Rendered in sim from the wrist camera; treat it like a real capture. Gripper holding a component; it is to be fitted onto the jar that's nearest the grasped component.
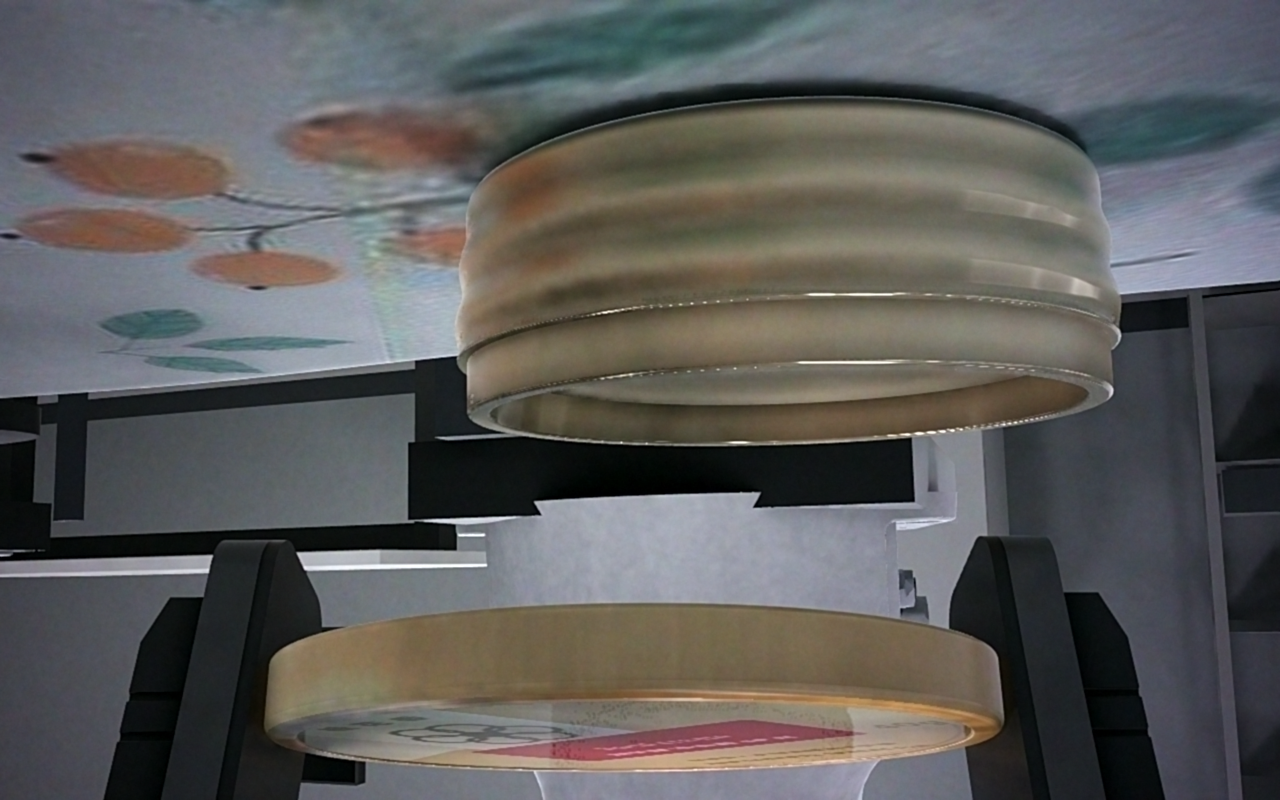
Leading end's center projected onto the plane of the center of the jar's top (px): (629, 409)
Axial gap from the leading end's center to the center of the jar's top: 28.1 mm
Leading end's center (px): (634, 672)
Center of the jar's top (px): (782, 414)

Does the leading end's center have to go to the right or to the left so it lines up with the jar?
Right

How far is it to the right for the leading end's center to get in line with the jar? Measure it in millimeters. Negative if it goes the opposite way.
17.0
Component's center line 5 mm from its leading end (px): (634, 720)
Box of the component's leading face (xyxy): [269, 601, 997, 714]

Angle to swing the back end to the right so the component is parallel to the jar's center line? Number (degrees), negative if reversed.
0

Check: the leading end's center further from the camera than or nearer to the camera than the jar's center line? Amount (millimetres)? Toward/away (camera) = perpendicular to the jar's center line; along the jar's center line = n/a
Nearer, 8.4 mm

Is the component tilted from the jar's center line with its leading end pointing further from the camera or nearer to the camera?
Further
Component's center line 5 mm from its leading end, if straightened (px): (635, 720)
